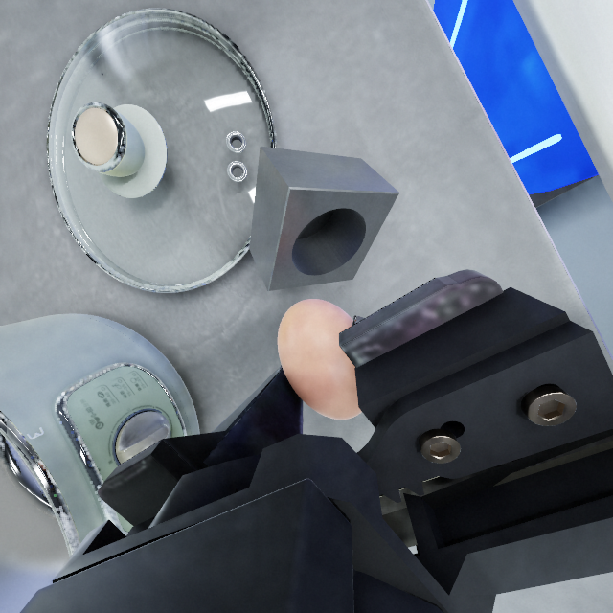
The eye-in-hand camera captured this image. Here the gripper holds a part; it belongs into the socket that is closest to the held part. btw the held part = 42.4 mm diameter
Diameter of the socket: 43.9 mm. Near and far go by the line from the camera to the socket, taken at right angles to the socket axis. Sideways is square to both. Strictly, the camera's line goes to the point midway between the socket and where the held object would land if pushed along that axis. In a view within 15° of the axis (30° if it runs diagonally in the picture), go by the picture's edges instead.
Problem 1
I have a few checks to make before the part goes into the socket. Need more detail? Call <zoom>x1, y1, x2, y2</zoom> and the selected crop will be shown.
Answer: <zoom>130, 170, 470, 510</zoom>
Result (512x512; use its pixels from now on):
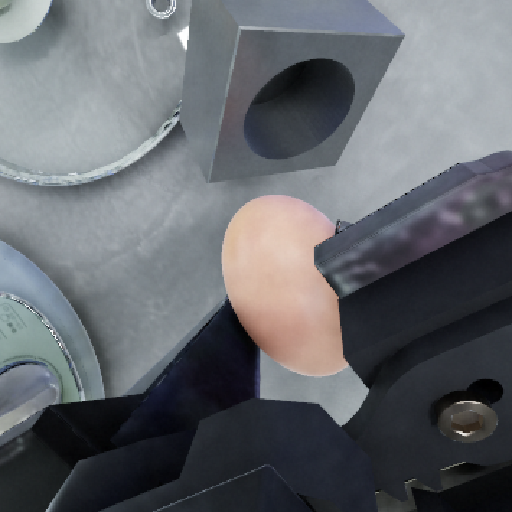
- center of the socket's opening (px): [300, 114]
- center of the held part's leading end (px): [253, 202]
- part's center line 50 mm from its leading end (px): [322, 338]
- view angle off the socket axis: 50°
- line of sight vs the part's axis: 68°
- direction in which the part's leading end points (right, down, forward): [-0.43, -0.83, 0.35]
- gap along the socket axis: 18.5 mm
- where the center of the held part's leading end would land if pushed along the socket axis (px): [235, 166]
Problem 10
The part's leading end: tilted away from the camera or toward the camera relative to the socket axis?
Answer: toward
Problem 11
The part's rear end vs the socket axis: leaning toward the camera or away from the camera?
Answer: away
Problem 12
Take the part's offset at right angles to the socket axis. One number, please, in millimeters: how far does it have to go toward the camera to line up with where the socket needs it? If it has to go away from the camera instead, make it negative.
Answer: +5.6 mm
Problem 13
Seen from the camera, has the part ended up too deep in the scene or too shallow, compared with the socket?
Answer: Too deep
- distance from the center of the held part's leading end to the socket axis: 30.7 mm
